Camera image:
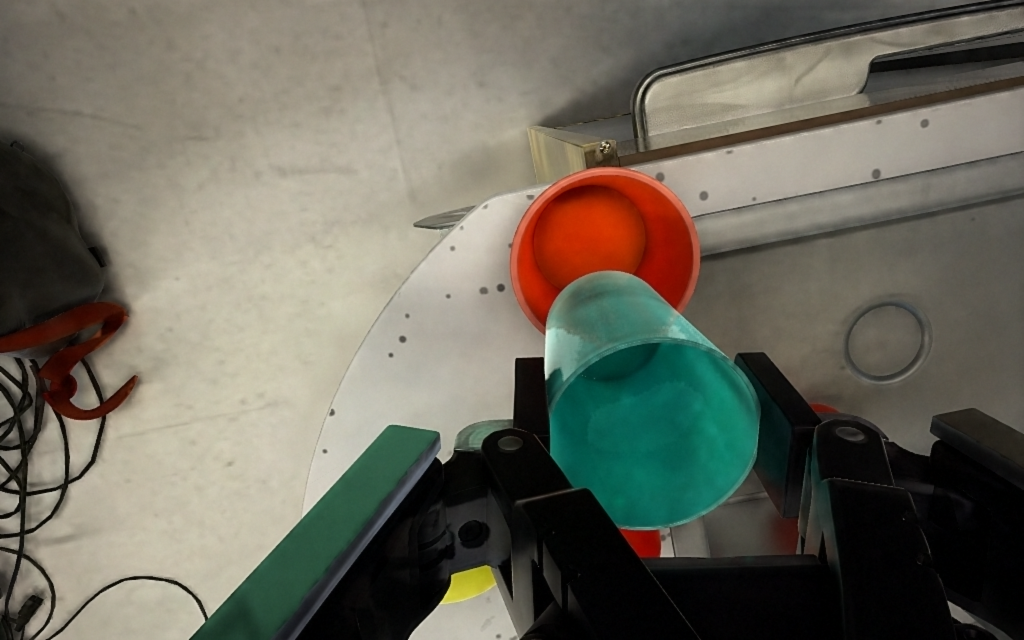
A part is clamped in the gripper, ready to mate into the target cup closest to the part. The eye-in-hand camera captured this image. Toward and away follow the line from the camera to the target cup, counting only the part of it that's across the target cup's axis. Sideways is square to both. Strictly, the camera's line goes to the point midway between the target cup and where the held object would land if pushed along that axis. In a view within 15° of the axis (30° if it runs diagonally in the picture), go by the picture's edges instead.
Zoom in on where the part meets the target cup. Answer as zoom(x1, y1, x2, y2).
zoom(360, 100, 770, 510)
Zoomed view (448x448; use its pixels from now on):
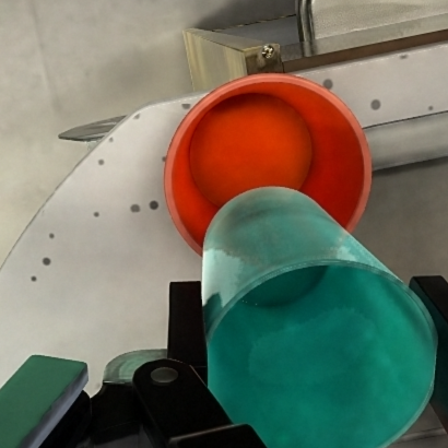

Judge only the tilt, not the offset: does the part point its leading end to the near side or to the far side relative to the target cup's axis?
near side

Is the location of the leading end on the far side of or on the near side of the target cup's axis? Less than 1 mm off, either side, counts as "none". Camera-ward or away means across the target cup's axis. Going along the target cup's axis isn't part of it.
far side
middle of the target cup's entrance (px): [268, 180]
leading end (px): [268, 247]
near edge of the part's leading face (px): [236, 194]
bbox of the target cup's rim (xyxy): [171, 82, 364, 271]
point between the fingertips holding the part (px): [301, 307]
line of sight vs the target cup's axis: 15°
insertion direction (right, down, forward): [-0.02, -0.29, 0.96]

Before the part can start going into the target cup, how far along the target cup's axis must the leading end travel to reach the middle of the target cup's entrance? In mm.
Unclear from nearly end-on: roughly 0 to 23 mm. A look from the side would settle it.
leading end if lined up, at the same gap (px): [270, 183]
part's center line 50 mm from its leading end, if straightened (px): [302, 316]
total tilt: 5°
